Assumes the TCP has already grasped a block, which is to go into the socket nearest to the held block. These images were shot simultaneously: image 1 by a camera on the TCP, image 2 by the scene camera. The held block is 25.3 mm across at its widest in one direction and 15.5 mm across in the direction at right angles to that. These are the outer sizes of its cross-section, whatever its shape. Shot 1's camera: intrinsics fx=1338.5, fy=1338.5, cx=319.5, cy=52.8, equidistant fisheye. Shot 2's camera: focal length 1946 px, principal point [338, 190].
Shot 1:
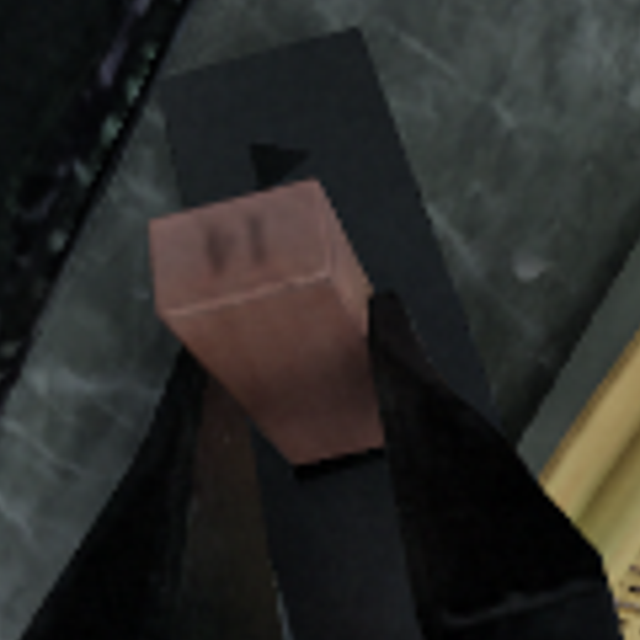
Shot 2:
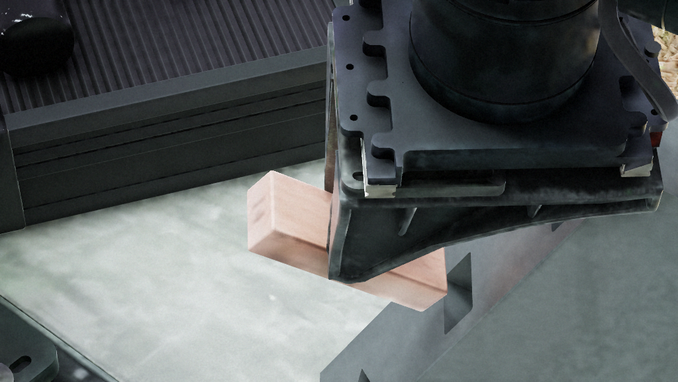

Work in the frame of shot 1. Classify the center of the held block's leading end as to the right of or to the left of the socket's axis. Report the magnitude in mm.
Right, 0.5 mm

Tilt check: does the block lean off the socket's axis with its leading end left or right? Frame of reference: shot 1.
Right

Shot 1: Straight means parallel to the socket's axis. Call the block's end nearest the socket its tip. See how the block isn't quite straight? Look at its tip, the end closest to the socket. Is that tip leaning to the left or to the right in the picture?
Right

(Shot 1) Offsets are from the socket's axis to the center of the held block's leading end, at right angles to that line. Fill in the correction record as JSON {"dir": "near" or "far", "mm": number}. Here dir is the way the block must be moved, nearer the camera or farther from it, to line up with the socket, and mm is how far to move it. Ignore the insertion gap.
{"dir": "far", "mm": 3.7}

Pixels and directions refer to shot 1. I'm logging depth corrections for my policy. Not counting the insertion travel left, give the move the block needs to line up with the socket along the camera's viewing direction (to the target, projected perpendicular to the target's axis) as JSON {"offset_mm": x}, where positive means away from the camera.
{"offset_mm": 3.7}

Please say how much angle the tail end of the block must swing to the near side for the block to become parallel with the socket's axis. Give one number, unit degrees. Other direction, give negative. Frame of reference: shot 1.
-4.1

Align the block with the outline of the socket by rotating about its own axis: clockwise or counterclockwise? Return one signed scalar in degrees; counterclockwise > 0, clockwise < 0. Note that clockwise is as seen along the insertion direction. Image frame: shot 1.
+6.0

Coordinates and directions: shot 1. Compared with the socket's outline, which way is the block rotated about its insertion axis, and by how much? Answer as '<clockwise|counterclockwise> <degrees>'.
clockwise 6.0
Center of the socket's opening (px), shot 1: [350, 424]
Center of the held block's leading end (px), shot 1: [350, 414]
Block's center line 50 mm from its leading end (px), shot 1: [283, 315]
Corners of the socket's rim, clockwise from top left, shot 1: [270, 403], [405, 365], [431, 445], [292, 484]
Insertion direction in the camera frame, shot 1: [0.11, 0.63, 0.77]
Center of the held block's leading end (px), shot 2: [433, 273]
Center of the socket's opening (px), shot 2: [457, 293]
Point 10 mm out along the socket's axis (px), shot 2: [434, 283]
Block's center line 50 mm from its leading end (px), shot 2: [319, 232]
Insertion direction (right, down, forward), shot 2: [0.85, 0.38, 0.37]
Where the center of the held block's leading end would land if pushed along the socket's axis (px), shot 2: [463, 286]
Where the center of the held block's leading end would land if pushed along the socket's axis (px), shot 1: [356, 441]

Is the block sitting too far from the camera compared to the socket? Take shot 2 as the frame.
No
